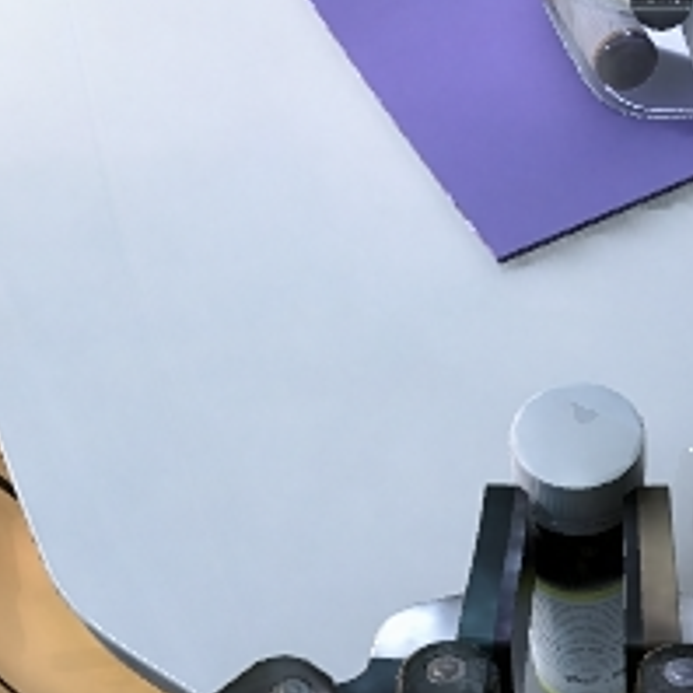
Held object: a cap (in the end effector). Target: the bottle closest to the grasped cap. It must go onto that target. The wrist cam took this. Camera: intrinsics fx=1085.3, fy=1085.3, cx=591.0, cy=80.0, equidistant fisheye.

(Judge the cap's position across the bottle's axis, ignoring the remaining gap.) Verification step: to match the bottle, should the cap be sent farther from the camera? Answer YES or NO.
NO
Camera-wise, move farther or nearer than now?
Nearer
